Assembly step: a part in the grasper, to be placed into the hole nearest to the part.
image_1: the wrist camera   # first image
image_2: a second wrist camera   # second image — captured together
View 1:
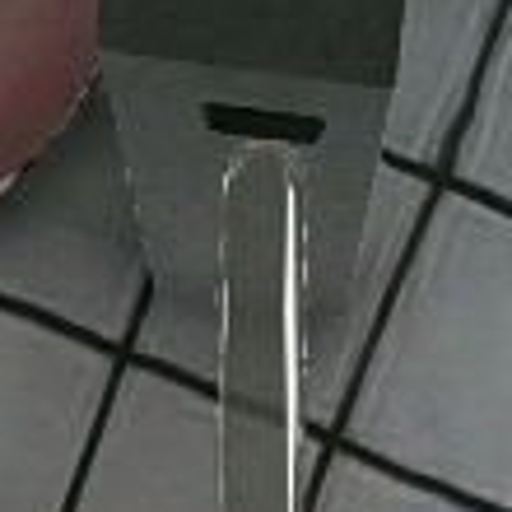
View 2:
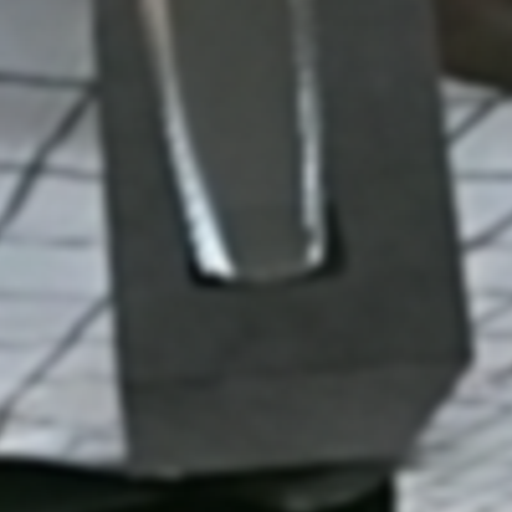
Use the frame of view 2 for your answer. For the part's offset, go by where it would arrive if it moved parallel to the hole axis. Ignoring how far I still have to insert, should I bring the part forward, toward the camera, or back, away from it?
I should bring it back.

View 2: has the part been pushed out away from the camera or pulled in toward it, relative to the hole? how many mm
pulled in toward the camera, 3.1 mm

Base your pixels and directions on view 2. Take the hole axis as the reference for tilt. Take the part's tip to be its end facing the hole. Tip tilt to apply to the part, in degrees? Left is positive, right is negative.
+5°
